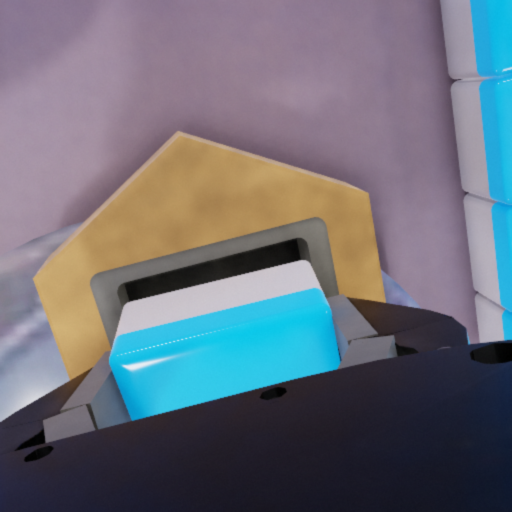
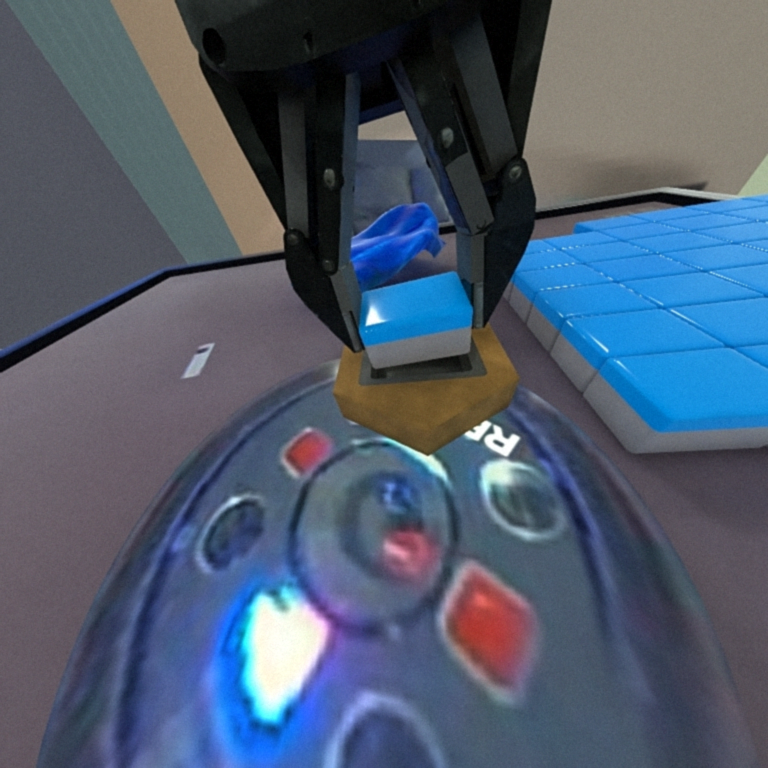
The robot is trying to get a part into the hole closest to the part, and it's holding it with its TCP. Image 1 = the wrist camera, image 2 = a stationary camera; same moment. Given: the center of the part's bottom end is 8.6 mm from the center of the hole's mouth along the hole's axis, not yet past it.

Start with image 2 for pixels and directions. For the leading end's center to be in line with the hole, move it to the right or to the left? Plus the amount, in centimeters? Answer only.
Right, 0.02 cm
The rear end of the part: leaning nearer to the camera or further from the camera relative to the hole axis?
Nearer
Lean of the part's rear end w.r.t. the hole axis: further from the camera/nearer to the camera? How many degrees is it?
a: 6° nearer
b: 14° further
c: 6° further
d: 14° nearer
a
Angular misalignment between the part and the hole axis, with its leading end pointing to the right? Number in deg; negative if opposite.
5
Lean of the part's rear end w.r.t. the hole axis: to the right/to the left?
Left
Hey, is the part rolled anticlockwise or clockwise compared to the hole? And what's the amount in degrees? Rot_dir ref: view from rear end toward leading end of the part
Anticlockwise, 1°
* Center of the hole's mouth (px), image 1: (228, 324)
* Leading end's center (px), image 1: (231, 336)
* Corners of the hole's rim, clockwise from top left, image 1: (114, 285), (305, 235), (330, 359), (154, 409)
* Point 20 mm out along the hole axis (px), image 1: (236, 354)
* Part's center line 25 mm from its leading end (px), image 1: (236, 391)
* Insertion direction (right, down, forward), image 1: [-0.16, -0.27, 0.95]
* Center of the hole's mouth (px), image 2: (417, 352)
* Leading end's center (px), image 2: (416, 340)
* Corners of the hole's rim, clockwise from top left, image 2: (374, 337), (458, 328), (473, 370), (370, 379)
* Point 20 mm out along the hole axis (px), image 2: (416, 322)
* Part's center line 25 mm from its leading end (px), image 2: (410, 302)
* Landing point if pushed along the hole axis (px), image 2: (417, 352)
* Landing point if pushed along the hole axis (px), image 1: (227, 324)
